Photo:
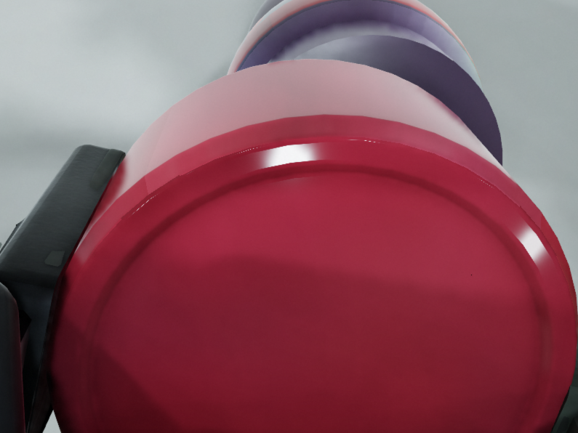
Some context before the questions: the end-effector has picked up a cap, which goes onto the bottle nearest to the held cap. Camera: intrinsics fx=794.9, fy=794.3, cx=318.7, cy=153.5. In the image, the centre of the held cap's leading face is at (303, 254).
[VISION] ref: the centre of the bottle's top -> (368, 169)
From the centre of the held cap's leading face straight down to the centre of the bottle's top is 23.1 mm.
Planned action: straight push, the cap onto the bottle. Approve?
No. Swing the cap's tail end 3° towards the camera, pivoting on its leading end. Shift the cap 10.8 mm right and 2.0 mm towards the camera. Then guide it straight on.
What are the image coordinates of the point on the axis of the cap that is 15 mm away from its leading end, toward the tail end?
(310, 315)
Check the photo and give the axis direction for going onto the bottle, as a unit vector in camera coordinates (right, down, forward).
[-0.04, -0.28, 0.96]
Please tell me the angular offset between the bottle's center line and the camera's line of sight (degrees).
18
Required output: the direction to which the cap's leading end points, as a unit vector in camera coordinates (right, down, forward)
[-0.07, -0.33, 0.94]
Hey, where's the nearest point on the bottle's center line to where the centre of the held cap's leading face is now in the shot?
(385, 225)
